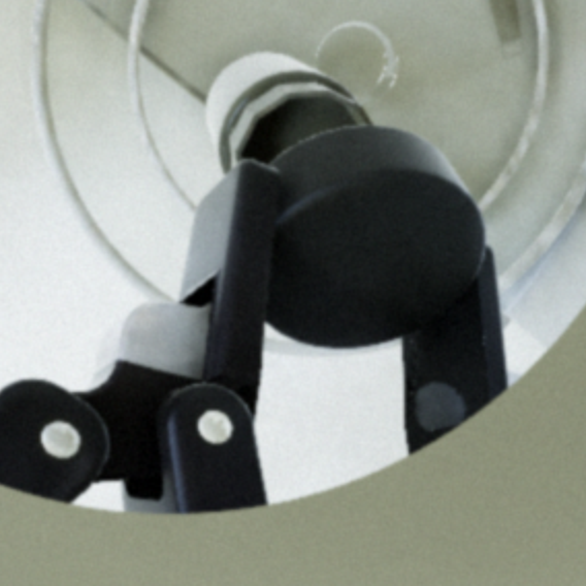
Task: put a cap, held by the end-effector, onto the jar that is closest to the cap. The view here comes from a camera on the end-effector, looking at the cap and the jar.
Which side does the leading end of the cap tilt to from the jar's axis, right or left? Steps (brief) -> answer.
Leading end at (350, 215)
10 mm back along its center line: (362, 249)
If it were straight, that would be at (366, 234)
The difference has a component of 2.5 px left
At about 5.39 px/mm, that's 2.5 / 5.39 = 0.5 mm
Its back end leans asin(0.5 / 10) = 3° that way, so its leading end points right
=> Right
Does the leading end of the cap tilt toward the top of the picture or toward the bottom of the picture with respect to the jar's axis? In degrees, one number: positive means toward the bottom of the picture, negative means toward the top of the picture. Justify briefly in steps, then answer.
Leading end at (350, 215)
10 mm back along its center line: (362, 249)
If it were straight, that would be at (366, 234)
The difference has a component of 15.8 px toward the bottom of the picture
At about 5.02 px/mm, that's 15.8 / 5.02 = 3.1 mm
Its back end leans asin(3.1 / 10) = 18° that way, so its leading end points toward the top of the picture
=> -18
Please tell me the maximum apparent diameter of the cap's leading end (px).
221 px
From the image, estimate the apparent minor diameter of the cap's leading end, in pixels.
163 px
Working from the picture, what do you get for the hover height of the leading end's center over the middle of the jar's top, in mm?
33.0 mm
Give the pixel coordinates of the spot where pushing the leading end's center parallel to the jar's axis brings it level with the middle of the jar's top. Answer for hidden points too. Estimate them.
(311, 169)
